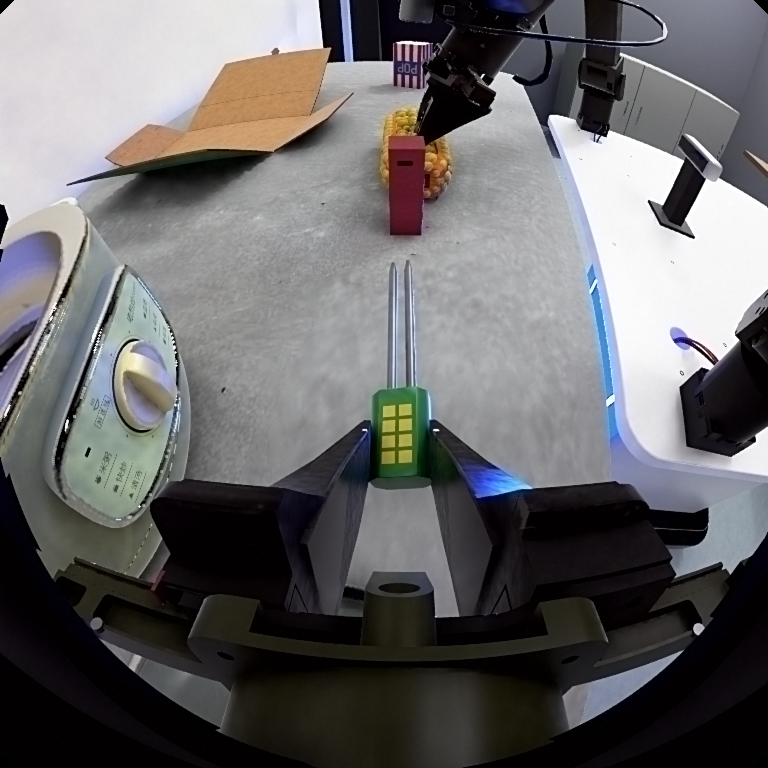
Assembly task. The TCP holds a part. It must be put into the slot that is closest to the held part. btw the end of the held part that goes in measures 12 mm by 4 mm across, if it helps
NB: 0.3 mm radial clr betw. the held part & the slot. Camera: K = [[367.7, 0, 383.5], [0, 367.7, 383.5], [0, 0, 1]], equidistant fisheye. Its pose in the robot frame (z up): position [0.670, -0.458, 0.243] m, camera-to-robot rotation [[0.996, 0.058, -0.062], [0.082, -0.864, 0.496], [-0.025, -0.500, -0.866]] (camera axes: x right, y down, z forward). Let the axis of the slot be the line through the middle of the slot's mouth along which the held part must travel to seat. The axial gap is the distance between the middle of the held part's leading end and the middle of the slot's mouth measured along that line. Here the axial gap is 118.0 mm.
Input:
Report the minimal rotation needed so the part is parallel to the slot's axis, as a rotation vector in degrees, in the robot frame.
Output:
[1, 0, 0]

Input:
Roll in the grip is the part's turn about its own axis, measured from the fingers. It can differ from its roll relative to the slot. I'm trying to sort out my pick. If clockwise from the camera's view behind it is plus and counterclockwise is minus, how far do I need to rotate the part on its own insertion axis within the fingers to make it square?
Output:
11.6°

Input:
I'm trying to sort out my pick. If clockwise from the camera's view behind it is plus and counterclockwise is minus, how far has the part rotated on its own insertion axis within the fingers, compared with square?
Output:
-11.6°

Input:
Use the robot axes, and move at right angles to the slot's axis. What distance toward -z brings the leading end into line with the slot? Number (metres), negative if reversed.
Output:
-0.002

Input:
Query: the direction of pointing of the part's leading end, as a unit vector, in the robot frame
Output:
[-0.06, 1.00, -0.03]

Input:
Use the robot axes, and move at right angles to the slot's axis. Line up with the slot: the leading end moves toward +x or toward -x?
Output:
+x

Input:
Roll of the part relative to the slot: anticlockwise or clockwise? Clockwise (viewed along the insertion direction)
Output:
Anticlockwise

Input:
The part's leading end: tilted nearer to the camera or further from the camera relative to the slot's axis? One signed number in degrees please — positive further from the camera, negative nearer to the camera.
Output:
+1.5
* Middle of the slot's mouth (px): [404, 163]
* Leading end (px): [400, 261]
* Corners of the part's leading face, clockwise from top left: [390, 261], [409, 258], [410, 262], [391, 265]
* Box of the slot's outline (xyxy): [396, 160, 413, 166]
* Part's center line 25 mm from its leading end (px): [400, 294]
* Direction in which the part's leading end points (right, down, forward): [0.02, -0.85, 0.52]
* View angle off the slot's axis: 25.7°
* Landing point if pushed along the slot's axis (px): [398, 165]
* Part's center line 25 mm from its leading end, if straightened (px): [401, 295]
